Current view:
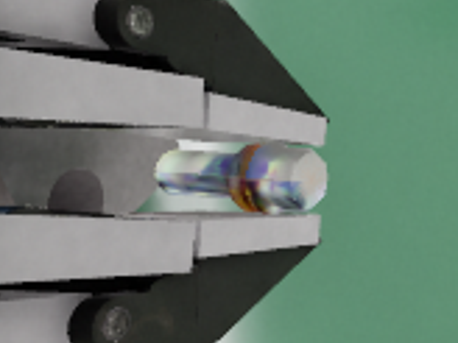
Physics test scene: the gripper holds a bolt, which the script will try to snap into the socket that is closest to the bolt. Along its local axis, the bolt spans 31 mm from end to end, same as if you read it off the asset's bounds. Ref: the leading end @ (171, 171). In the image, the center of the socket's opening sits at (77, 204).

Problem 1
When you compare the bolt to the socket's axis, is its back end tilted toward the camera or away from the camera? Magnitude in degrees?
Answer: Toward, 11 degrees
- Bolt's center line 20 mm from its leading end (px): (261, 177)
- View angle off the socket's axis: 56 degrees
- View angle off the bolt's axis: 50 degrees
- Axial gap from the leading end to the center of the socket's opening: 18 mm
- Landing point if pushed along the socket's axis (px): (80, 166)
